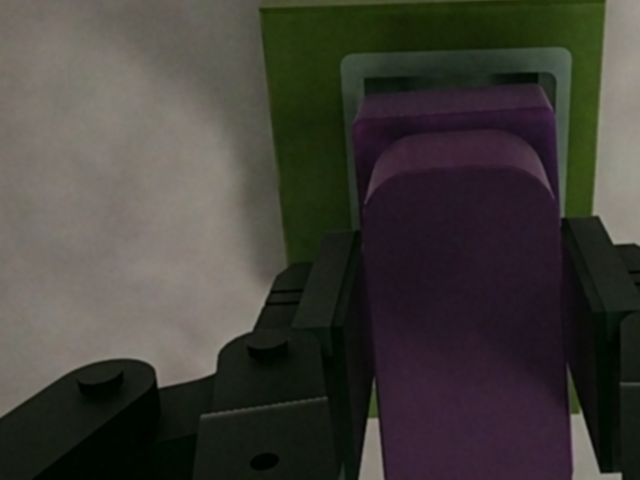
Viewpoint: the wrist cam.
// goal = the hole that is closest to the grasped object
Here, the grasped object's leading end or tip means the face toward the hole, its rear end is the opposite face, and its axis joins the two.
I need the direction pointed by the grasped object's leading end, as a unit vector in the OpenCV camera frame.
[0.06, -0.19, 0.98]
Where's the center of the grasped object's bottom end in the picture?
(463, 262)
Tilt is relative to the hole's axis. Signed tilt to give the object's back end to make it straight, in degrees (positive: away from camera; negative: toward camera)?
+15°
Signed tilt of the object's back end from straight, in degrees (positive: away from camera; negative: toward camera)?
-15°
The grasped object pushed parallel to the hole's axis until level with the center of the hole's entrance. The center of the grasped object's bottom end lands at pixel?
(459, 224)
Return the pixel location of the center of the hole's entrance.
(457, 233)
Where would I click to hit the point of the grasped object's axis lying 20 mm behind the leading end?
(466, 313)
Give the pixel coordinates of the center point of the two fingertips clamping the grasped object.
(465, 296)
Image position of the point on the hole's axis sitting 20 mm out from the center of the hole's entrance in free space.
(463, 304)
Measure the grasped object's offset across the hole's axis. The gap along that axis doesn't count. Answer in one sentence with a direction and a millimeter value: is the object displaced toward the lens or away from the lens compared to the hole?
It is displaced 2 mm toward the lens.
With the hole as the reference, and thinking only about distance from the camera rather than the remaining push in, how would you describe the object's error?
Closer to the camera than the target
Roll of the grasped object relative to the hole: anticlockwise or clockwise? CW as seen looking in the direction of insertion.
Anticlockwise
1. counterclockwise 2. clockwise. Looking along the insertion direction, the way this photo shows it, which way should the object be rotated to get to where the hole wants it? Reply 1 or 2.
2
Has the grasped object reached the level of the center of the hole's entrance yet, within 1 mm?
No
